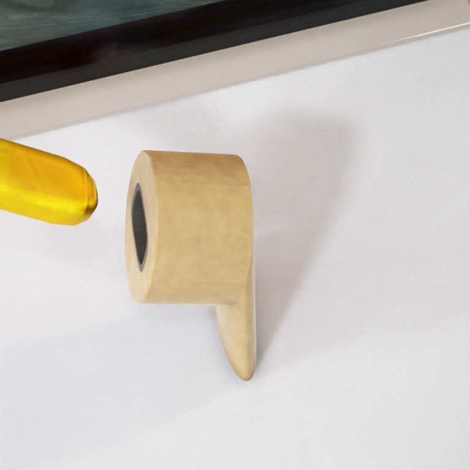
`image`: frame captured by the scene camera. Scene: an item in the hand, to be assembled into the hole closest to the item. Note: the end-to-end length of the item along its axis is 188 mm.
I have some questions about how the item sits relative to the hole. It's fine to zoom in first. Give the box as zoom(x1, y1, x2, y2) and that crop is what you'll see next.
zoom(0, 60, 240, 300)
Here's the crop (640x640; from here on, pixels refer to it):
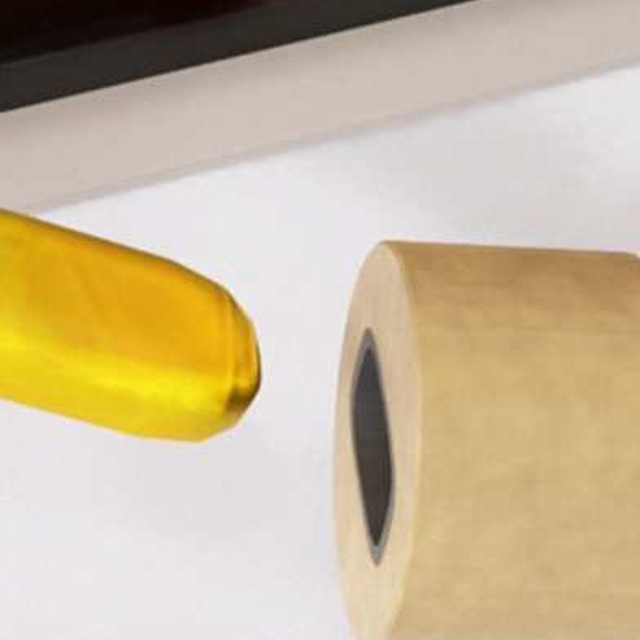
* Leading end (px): [255, 376]
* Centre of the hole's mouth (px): [372, 445]
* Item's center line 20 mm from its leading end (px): [122, 338]
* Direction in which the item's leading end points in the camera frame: [0.88, 0.25, 0.40]
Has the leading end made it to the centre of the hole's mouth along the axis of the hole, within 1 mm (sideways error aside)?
No
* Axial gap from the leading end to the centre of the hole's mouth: 18.0 mm
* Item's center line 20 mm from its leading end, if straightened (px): [113, 370]
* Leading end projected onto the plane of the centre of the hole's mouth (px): [381, 381]
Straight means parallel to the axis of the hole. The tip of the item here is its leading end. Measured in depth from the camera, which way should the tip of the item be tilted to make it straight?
Toward the camera
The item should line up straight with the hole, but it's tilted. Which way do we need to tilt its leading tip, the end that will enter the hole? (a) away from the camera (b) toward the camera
b
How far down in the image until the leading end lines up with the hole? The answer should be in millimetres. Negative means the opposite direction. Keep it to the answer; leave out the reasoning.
9.2
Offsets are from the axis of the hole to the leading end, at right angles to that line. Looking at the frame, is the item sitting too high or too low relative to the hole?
Too high
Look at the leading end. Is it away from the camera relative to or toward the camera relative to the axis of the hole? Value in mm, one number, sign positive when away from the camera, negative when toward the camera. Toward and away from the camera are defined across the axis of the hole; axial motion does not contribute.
-4.8
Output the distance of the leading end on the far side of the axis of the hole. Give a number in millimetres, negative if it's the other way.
-4.8
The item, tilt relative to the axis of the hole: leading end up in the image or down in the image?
Down
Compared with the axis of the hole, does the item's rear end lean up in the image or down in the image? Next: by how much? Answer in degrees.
13° up
